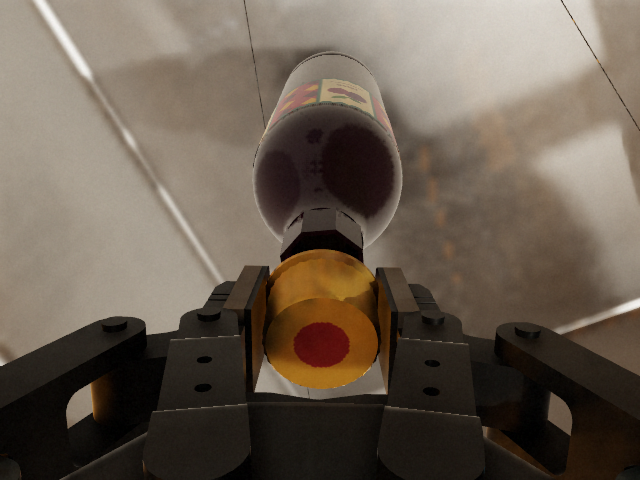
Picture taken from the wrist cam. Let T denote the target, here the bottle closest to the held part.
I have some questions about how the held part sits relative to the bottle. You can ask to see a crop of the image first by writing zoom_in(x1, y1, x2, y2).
zoom_in(250, 190, 440, 380)
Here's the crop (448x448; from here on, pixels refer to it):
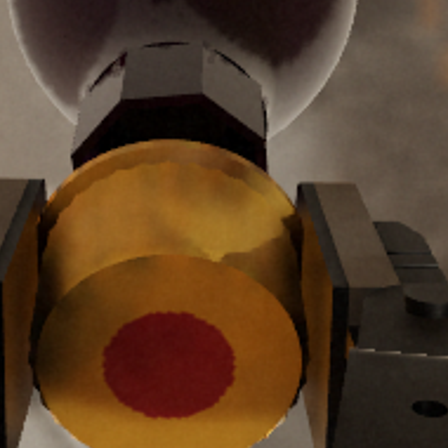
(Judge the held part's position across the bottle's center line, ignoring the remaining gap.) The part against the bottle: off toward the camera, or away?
away
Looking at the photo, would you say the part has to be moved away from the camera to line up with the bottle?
No
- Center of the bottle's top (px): (172, 182)
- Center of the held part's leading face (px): (169, 262)
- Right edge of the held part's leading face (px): (308, 267)
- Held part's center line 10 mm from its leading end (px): (169, 311)
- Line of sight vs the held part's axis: 33.2 degrees
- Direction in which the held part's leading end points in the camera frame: [0.01, -0.45, 0.89]
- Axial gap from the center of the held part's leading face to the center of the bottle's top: 12.7 mm
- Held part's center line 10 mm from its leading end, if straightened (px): (167, 310)
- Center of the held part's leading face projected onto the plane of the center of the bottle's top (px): (172, 208)
